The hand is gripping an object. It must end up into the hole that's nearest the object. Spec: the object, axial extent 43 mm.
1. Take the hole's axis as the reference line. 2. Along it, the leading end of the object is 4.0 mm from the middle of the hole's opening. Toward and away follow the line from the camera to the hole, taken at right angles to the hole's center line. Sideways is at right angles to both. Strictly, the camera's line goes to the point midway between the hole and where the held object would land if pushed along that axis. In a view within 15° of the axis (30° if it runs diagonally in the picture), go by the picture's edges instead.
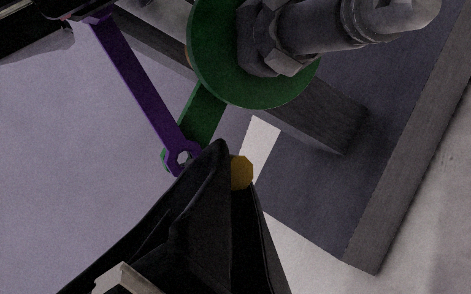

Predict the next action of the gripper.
Swing the object's back end 10 degrees down in the image and 10 degrees towards the camera, pivoting on its leading end. Shift the object 2.0 mm up in the image. Then slide it straight in.
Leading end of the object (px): (186, 165)
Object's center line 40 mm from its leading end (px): (235, 172)
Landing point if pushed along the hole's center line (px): (184, 163)
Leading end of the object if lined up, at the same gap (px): (188, 160)
